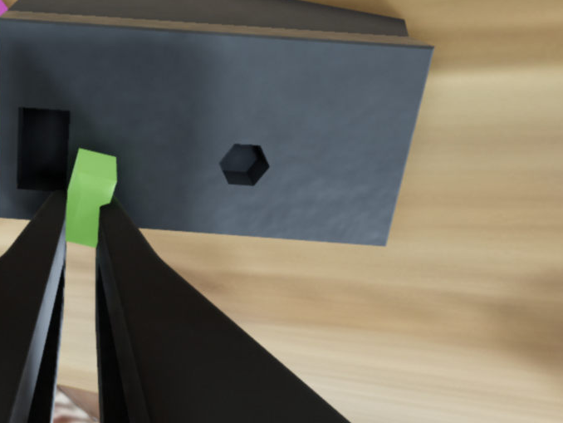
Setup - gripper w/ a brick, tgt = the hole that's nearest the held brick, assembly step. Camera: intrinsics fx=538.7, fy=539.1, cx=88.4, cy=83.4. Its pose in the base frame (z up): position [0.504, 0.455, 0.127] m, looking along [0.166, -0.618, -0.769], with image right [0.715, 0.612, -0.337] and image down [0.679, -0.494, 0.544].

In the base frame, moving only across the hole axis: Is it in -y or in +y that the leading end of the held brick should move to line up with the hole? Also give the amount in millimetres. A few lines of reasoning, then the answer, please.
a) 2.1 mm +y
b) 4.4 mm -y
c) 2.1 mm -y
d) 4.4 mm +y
Move right ≈ -11.0 mm, along [0.83, 0.50, -0.24]
Move away from the camera ≈ -4.6 mm, along [0.55, -0.75, 0.36]
y: -11.0 × 0.5 + -4.6 × -0.75 = -2.1 mm
Final answer: c

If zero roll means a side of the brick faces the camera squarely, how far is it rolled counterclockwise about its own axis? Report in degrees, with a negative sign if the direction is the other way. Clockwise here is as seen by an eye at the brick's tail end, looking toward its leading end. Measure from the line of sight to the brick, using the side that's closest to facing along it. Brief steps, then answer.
Across its leading end, its midline runs from [70, 180] to [106, 189]
Square to the camera, that would run from [69, 183] to [106, 186]
So it's rolled about 11° clockwise
Final answer: -11

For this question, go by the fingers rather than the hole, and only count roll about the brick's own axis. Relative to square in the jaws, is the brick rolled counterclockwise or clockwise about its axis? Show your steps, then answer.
Across its leading end, its midline runs from [70, 180] to [106, 189]
Square in the fingers, that would run from [69, 184] to [106, 185]
So it's rolled about 12° clockwise
Final answer: clockwise

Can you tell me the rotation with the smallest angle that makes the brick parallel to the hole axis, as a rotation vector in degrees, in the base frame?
[-3, -3, 2]

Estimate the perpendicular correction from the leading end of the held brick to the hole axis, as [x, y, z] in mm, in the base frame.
[-11.7, -2.1, 1.0]

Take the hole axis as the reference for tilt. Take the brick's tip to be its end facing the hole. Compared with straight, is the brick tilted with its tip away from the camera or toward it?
It's tilted with its tip toward the camera.

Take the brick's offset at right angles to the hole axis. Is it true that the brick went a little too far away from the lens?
Yes

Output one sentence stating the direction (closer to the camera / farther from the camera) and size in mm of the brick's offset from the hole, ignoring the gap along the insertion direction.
The brick is 4.6 mm farther from the camera.

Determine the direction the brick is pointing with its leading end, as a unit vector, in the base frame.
[-0.06, -0.38, -0.92]

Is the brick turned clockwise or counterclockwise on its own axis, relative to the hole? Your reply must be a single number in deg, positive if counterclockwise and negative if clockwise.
-11

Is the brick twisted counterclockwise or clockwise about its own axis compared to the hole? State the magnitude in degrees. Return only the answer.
clockwise, 11 degrees
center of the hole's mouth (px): [42, 150]
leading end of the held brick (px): [88, 184]
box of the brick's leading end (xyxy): [61, 148, 116, 219]
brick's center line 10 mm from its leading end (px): [86, 212]
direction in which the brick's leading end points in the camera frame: [0.04, -0.36, 0.93]
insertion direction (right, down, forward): [0.04, -0.28, 0.96]
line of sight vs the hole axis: 24 degrees
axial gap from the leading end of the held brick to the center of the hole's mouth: 2.8 mm
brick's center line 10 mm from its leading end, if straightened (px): [86, 208]
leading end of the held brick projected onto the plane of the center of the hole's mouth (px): [88, 179]
